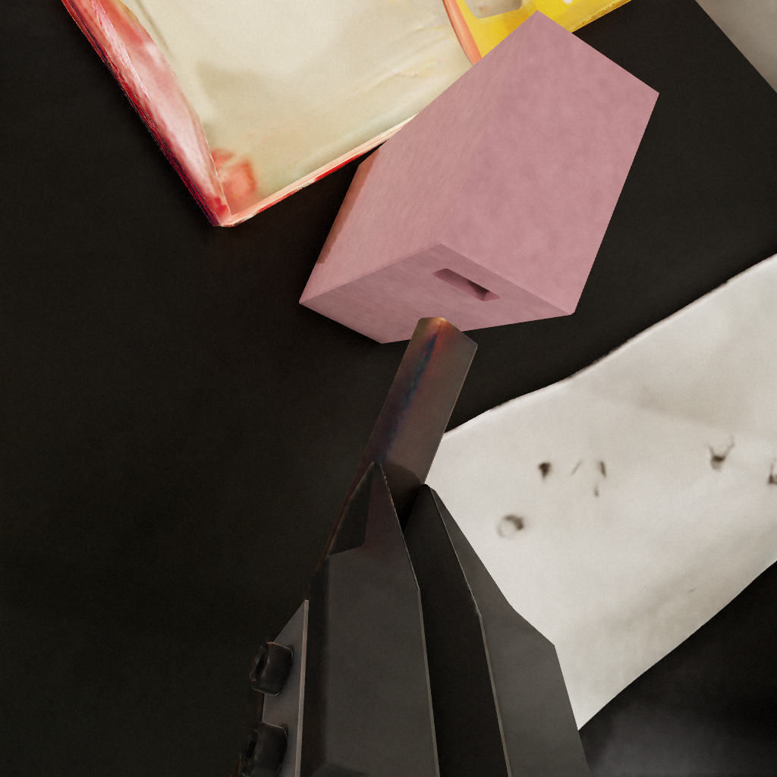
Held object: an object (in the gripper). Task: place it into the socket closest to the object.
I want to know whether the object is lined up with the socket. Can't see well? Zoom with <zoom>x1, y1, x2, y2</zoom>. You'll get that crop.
<zoom>240, 240, 590, 590</zoom>
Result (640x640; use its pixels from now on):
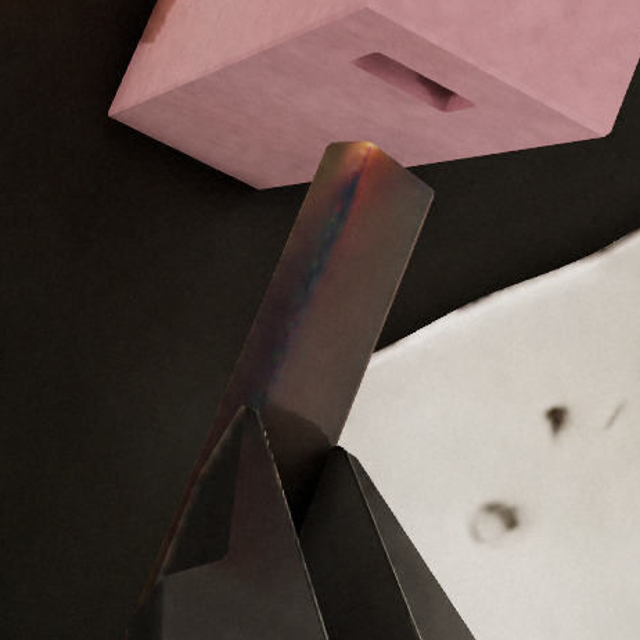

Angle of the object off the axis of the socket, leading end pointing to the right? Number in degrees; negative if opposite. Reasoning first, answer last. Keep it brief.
Leading end at [383, 164]
20 mm back along its center line: [305, 358]
If it were straight, that would be at [302, 360]
The difference has a component of 1.6 px to the right
At about 10.94 px/mm, that's 1.6 / 10.94 = 0.1 mm
Its tail end leans asin(0.1 / 20) = 0° that way
So: 0

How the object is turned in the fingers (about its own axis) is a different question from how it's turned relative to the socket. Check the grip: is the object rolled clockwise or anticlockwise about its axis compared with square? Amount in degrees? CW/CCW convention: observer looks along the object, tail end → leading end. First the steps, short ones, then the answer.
Across its leading end, its midline runs from [347, 138] to [417, 190]
Square in the fingers, that would run from [338, 139] to [427, 189]
So it's rolled about 18° clockwise
So: clockwise, 18 deg

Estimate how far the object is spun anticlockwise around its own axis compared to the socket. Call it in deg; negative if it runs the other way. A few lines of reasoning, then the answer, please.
Across its leading end, its midline runs from [347, 138] to [417, 190]
Matched to the socket, that would run from [338, 139] to [427, 189]
So it's rolled about 18° clockwise
So: -18

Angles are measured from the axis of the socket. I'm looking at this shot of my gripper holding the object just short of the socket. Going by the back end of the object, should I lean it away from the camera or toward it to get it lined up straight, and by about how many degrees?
Away from the camera, 7°
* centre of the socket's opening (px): [412, 83]
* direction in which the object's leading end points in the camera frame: [0.37, -0.90, 0.25]
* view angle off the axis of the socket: 73 deg
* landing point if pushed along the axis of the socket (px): [412, 93]
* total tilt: 7 deg
